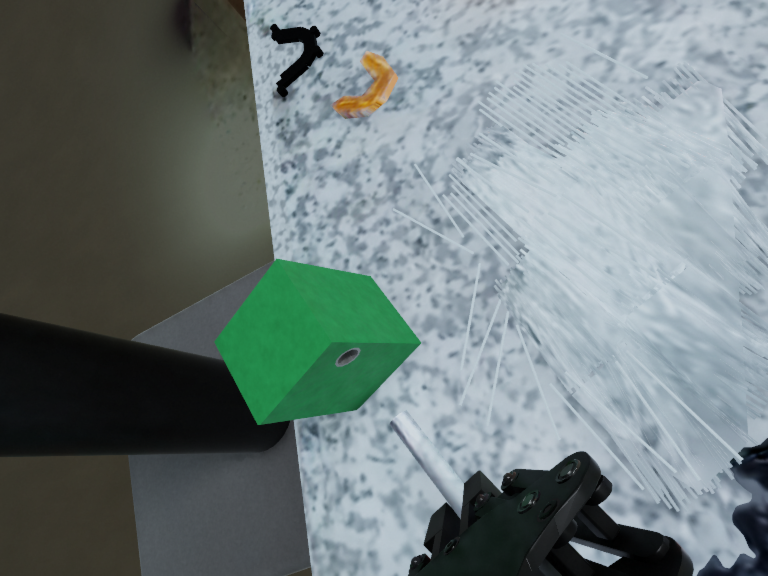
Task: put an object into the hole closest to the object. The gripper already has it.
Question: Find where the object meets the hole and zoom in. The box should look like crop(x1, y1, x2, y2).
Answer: crop(240, 290, 470, 520)
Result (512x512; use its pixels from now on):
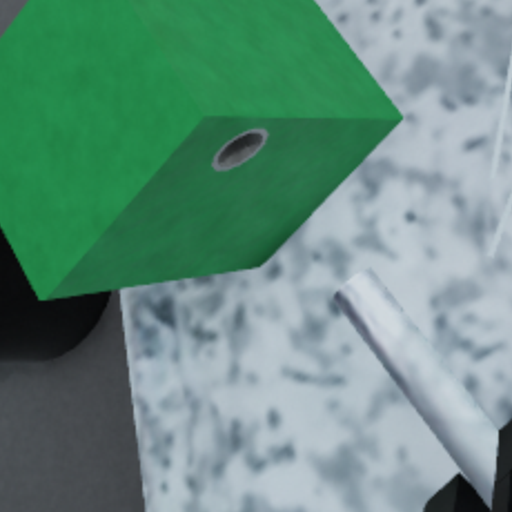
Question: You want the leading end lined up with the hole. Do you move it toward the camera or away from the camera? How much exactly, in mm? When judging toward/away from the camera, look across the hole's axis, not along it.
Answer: away, 1.8 mm
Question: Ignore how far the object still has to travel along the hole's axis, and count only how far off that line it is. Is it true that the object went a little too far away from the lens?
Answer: No
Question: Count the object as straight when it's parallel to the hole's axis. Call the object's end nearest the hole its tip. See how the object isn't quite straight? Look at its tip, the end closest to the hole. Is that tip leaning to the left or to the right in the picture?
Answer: Left
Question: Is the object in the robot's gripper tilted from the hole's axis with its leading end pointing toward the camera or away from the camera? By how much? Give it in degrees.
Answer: toward, 2°
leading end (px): (352, 284)
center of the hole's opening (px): (240, 149)
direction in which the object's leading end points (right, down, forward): [-0.59, -0.68, 0.43]
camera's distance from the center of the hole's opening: 20.4 cm
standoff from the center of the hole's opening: 30.8 mm
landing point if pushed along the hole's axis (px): (252, 136)
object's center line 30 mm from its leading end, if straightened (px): (466, 452)
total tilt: 4°
